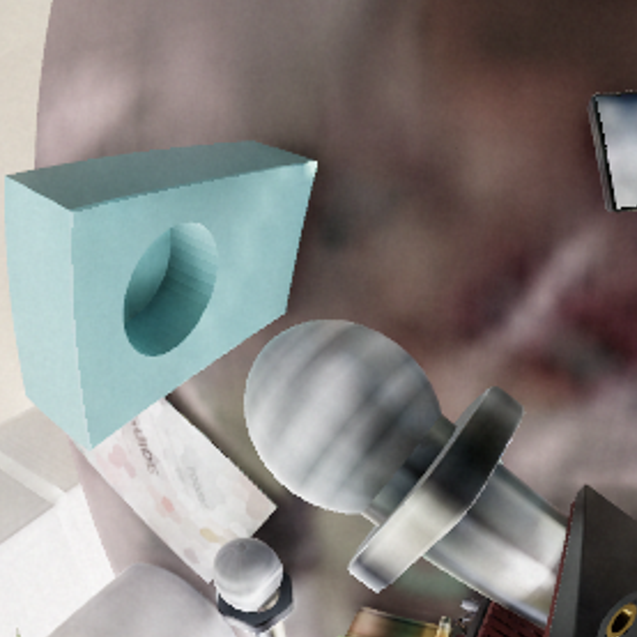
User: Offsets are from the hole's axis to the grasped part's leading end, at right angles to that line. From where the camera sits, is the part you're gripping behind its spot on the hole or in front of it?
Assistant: In front

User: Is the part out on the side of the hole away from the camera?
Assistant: No

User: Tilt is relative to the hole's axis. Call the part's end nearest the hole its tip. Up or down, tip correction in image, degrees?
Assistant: Down 15.3°
